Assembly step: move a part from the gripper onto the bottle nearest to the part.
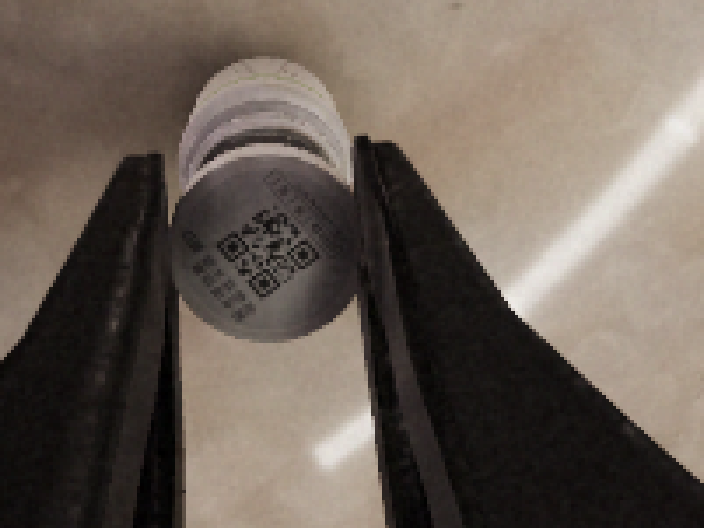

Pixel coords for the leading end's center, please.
(267, 235)
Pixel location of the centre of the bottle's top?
(266, 198)
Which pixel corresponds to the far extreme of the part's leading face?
(270, 323)
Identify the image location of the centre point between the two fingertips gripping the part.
(263, 186)
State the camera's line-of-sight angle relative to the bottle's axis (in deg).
18
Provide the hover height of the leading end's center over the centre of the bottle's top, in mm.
7.5
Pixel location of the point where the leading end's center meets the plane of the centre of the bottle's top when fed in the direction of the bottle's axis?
(267, 217)
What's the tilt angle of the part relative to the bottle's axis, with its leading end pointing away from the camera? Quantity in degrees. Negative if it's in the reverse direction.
10
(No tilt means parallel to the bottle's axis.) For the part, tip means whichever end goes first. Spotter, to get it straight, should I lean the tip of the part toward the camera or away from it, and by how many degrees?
Toward the camera, 10°
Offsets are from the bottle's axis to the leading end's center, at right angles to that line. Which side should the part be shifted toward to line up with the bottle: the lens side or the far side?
the lens side
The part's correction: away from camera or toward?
Toward the camera.
